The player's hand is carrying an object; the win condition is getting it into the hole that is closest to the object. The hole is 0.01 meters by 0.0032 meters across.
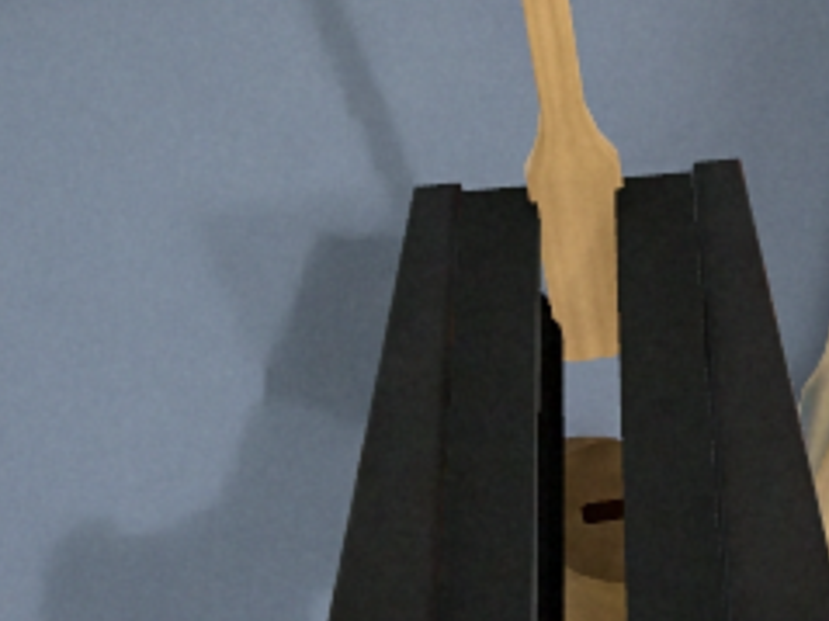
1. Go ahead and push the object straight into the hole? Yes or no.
No. Swing the object's rear end 5.7° to the right and 4.0° further from the camera, pivoting on its leading end. Roll it 4.1° anticlockwise, as seen from its rear end. Shift the object 2.4 mm to the right. Then guide it straight in.
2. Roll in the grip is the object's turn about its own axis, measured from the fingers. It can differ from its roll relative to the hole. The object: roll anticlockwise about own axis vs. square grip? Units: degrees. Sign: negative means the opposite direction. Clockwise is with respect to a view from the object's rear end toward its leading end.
6.5
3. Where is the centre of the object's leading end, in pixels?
[601, 349]
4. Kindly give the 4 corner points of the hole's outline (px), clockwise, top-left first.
[579, 504], [658, 492], [663, 512], [584, 525]
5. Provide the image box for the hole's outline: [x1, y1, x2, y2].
[579, 492, 663, 525]
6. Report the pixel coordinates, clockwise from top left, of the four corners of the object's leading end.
[559, 348], [641, 335], [644, 350], [562, 364]
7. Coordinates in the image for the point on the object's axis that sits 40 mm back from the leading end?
[556, 68]
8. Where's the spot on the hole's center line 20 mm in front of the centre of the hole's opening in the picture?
[623, 403]
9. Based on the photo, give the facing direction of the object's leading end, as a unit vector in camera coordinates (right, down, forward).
[0.13, 0.59, 0.80]
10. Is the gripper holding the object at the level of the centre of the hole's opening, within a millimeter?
no
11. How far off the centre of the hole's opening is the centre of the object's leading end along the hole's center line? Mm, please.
29.3 mm
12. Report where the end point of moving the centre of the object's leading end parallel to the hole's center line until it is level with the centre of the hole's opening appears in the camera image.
[601, 510]
